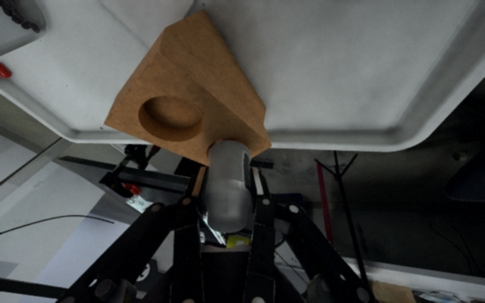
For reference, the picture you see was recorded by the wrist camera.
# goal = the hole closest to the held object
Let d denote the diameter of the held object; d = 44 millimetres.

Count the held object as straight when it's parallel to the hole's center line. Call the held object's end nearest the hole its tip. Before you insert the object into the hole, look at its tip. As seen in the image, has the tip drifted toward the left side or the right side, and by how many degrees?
The right side, 9 degrees
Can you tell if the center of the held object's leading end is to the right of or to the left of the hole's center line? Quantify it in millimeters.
0.8 mm right
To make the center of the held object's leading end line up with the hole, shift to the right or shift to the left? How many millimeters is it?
0.8 mm left
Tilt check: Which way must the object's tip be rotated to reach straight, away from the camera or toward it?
The tip must be rotated 10° toward the camera.
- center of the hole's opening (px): [228, 152]
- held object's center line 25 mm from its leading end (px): [229, 175]
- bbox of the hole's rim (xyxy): [206, 137, 249, 164]
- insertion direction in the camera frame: [-0.20, -0.79, 0.58]
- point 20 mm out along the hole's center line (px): [231, 168]
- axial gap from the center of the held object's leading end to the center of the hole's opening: 7.1 mm
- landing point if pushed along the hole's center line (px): [228, 150]
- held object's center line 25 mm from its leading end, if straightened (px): [233, 177]
